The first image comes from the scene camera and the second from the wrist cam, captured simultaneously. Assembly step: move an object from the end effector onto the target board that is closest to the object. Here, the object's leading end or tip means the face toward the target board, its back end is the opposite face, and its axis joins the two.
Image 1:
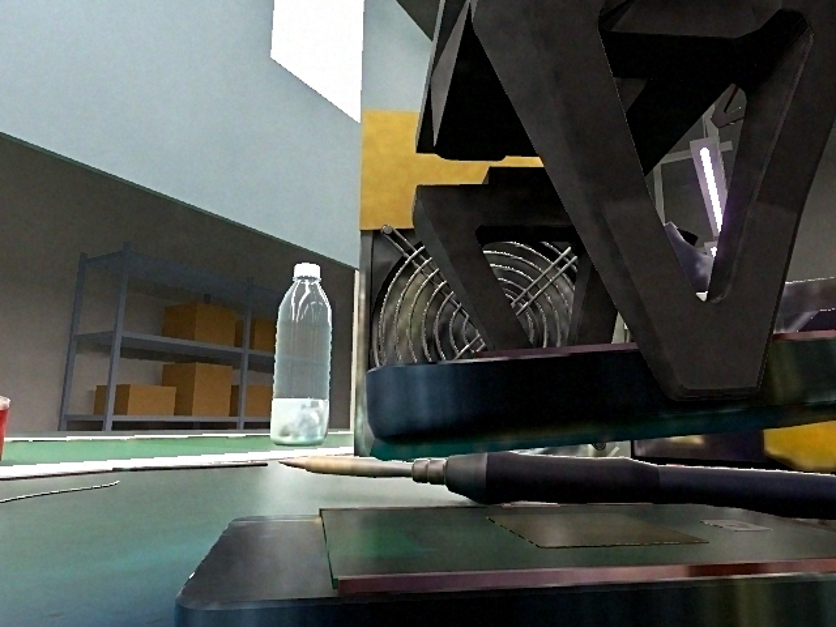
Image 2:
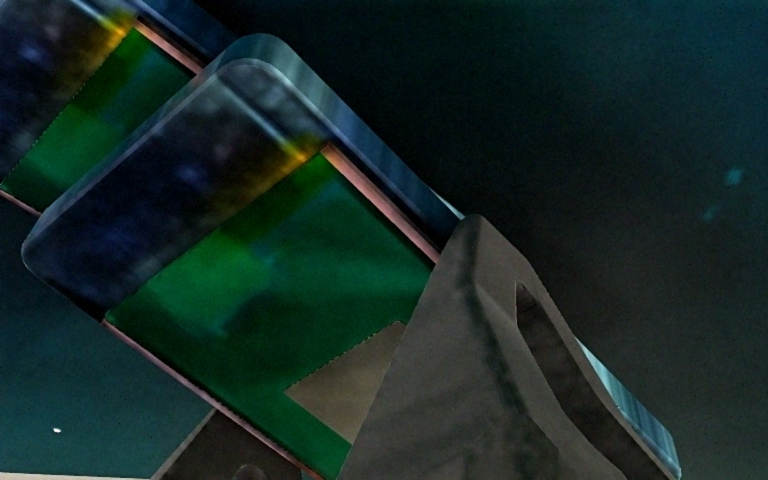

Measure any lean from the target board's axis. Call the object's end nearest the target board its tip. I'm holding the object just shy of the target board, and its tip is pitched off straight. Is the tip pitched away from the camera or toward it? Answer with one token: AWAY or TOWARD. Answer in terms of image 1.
TOWARD

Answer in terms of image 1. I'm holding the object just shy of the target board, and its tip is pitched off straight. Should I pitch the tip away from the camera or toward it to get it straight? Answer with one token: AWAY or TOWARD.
AWAY

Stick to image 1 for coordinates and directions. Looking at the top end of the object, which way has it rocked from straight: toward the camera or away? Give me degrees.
Away from the camera, 4.2°

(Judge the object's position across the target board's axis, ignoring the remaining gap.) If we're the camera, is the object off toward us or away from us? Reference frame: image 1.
away from us

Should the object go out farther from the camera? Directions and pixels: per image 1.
No

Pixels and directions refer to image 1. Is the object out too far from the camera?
Yes

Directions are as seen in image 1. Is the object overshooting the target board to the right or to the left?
right

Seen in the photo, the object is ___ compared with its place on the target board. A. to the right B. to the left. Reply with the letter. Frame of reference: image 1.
A

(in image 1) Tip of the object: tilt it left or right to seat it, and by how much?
Left by 7.2°

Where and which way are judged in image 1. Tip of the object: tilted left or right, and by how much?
Right by 7.2°

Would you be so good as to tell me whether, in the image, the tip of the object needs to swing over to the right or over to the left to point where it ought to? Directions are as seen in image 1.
It needs to swing 7.2° over to the left.
